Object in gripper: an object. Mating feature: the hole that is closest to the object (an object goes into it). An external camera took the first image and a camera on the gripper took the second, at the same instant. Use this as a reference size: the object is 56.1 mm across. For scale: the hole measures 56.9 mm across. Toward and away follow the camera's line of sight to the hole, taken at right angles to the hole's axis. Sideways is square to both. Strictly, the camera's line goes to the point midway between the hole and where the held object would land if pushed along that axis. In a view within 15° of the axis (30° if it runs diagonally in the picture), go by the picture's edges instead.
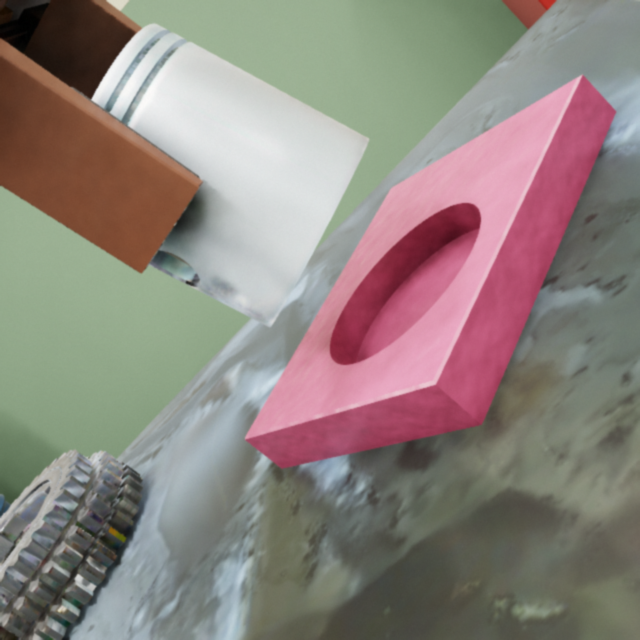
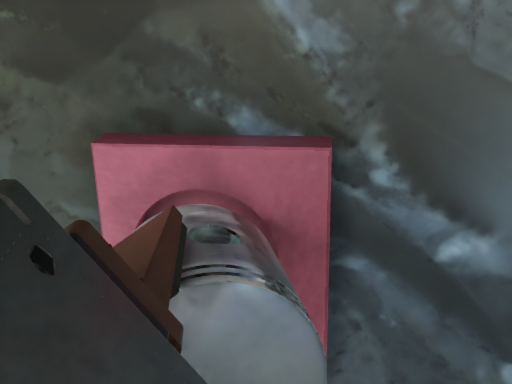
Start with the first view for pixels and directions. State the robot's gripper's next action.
Tilt the object's back end 14 degrees up in the image and 12 degrees towards the camera, pivoting on its leading end. Move the object 5.4 mm up in the image. Then push it straight in.
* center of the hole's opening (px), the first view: [401, 282]
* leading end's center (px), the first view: [318, 233]
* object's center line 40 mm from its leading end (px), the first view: [183, 162]
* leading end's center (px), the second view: [196, 283]
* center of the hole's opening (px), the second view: [203, 259]
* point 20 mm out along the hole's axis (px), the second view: [191, 284]
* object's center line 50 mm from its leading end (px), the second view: [211, 362]
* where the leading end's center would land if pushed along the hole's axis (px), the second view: [212, 249]
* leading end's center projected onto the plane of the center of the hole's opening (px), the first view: [388, 296]
